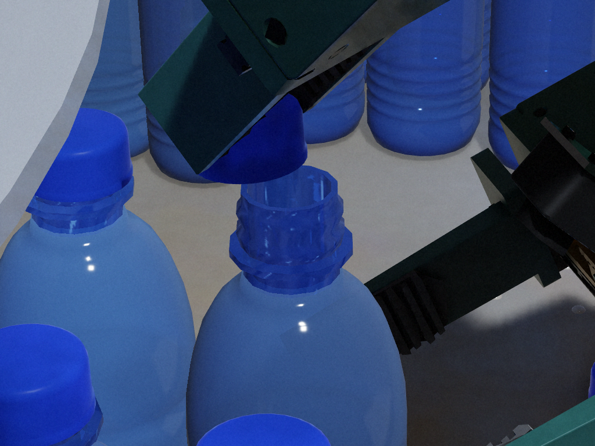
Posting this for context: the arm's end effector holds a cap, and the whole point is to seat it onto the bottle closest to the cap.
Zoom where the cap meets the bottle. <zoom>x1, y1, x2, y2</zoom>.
<zoom>130, 80, 390, 340</zoom>
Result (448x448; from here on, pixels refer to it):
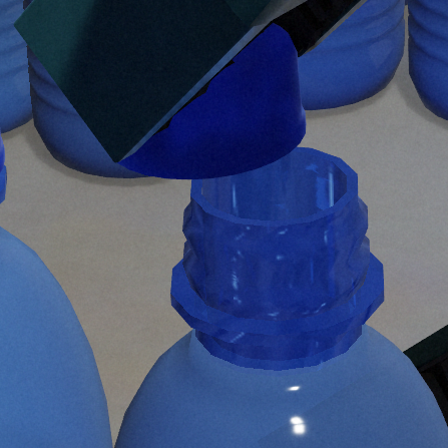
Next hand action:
Swing the cap's rear end 3 degrees right and 2 degrees toward the camera, pivoting on its bottom. Move the cap 9.5 mm right and 10.7 mm toward the camera. Then guide it straight on.
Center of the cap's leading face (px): (206, 134)
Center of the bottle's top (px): (274, 184)
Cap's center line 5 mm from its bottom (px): (203, 103)
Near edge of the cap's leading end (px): (206, 179)
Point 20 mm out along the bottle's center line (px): (270, 58)
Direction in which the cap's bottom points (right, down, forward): [0.08, 0.88, 0.46]
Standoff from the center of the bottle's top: 2.8 mm
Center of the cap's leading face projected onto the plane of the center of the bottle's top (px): (207, 151)
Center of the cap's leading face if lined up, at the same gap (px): (273, 167)
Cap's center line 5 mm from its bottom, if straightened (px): (204, 103)
